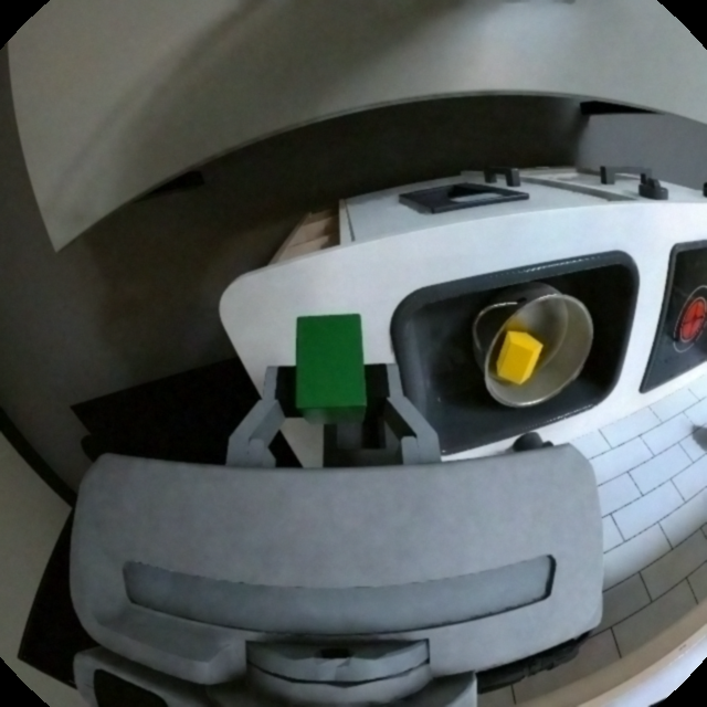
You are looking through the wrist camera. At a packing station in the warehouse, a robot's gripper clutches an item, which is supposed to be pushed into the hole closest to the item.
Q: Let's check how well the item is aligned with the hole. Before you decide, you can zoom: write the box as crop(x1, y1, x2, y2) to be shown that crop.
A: crop(180, 250, 420, 490)
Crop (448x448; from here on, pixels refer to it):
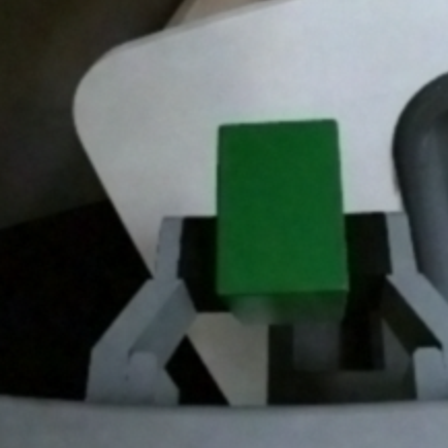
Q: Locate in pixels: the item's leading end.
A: (289, 252)
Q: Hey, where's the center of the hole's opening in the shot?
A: (337, 312)
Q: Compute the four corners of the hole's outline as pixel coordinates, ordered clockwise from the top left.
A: (293, 259), (376, 260), (385, 370), (293, 370)
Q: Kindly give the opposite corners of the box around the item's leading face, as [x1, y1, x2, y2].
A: [239, 183, 343, 326]
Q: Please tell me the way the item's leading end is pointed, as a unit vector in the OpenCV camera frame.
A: [0.00, 0.37, 0.93]
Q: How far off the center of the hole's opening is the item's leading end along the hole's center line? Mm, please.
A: 38.2 mm
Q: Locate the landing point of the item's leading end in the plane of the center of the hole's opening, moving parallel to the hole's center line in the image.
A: (286, 316)
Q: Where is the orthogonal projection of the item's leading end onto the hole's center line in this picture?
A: (351, 248)
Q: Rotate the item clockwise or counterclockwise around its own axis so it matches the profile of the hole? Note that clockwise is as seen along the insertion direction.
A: Clockwise
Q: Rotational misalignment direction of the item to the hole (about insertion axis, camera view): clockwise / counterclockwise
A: counterclockwise
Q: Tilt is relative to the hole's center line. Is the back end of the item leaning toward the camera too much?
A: Yes
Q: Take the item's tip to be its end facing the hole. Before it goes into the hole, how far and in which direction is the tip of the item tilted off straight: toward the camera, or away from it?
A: 16.2° away from the camera
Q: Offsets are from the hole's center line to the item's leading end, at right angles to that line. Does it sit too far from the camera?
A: No.
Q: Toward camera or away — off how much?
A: 3.8 mm toward the camera.
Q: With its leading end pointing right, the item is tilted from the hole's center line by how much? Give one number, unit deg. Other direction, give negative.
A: 2.6
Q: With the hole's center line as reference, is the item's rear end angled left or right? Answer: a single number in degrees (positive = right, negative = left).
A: -2.6
